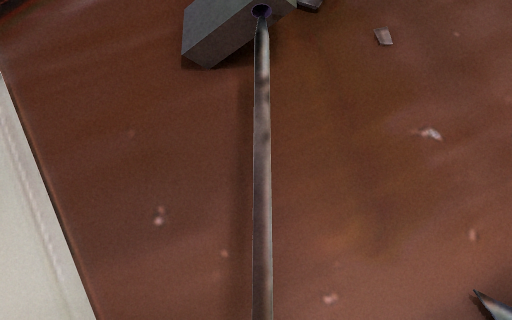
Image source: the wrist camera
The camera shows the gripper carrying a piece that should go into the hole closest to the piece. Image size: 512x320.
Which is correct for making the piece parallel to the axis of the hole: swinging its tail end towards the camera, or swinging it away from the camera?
Away

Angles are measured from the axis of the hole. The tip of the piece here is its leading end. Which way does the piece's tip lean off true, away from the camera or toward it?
Away

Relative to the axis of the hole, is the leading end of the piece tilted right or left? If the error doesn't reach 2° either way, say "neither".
neither

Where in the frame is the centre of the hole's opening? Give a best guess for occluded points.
(261, 11)

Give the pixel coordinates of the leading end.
(261, 18)

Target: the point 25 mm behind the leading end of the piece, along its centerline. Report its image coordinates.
(263, 61)

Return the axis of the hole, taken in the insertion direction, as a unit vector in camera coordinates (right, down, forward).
[-0.02, -0.88, 0.47]

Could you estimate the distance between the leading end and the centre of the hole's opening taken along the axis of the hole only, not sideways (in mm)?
3.7

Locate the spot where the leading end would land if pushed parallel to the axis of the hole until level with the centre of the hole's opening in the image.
(261, 11)
